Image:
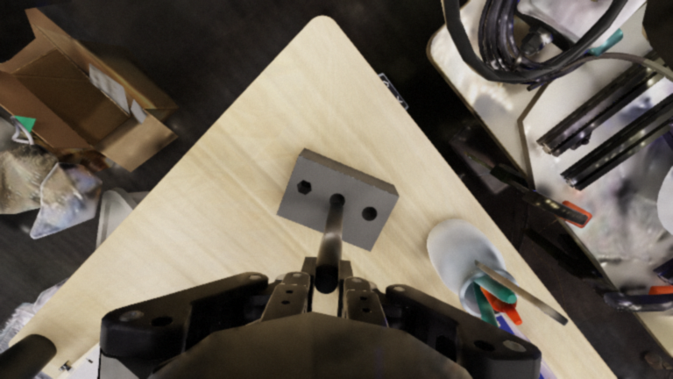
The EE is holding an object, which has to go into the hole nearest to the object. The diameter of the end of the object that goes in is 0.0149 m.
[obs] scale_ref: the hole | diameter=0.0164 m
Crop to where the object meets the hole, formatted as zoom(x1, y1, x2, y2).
zoom(290, 160, 390, 260)
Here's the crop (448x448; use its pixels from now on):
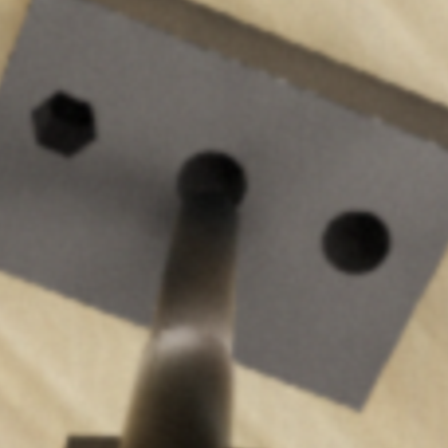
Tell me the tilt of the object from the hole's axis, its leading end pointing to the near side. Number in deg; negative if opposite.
-4
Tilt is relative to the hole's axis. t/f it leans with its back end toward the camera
true
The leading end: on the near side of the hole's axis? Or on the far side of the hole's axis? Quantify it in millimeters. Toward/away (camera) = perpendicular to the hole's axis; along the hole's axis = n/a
Far side, 7.1 mm
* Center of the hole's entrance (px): (211, 184)
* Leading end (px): (207, 220)
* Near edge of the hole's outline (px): (215, 151)
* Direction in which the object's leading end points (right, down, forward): [0.04, -0.25, 0.97]
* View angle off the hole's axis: 21°
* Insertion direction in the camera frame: [0.05, -0.33, 0.94]
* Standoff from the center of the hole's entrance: 5.1 mm
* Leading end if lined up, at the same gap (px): (210, 192)
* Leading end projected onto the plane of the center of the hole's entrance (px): (208, 212)
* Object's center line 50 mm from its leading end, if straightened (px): (195, 321)
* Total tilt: 4°
